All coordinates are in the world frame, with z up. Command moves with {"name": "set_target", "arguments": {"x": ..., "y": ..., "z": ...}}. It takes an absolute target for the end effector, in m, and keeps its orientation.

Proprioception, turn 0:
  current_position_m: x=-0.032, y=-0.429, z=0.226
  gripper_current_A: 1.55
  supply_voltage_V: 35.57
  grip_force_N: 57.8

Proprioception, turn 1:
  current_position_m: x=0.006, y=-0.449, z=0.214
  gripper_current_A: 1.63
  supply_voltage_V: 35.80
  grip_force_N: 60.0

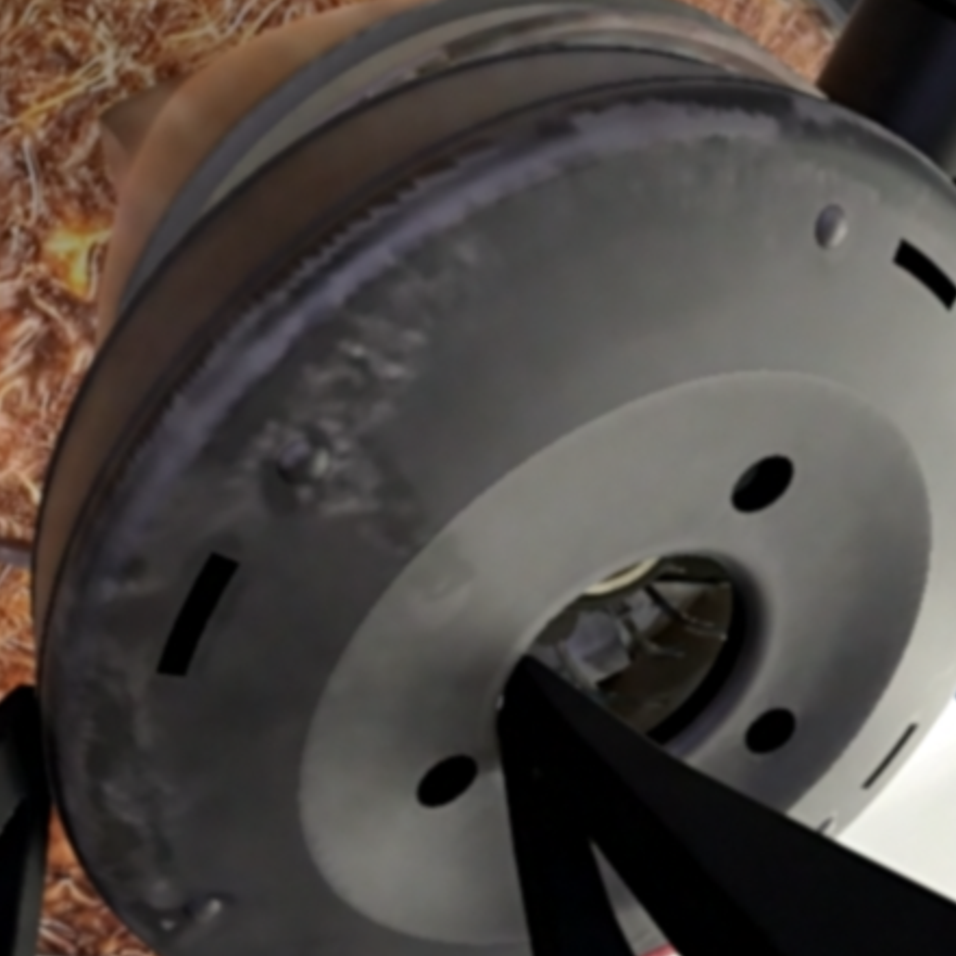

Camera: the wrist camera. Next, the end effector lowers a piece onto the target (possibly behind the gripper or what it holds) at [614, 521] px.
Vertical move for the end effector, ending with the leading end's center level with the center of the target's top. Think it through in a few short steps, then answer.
Now at x=0.006, y=-0.449, z=0.214
Move by x=0.000, y=0.000, z=-0.002
x: 0.006 + 0.000 = 0.006
y: -0.449 + 0.000 = -0.449
z: 0.214 - 0.002 = 0.212
=> {"name": "set_target", "arguments": {"x": 0.006, "y": -0.449, "z": 0.212}}
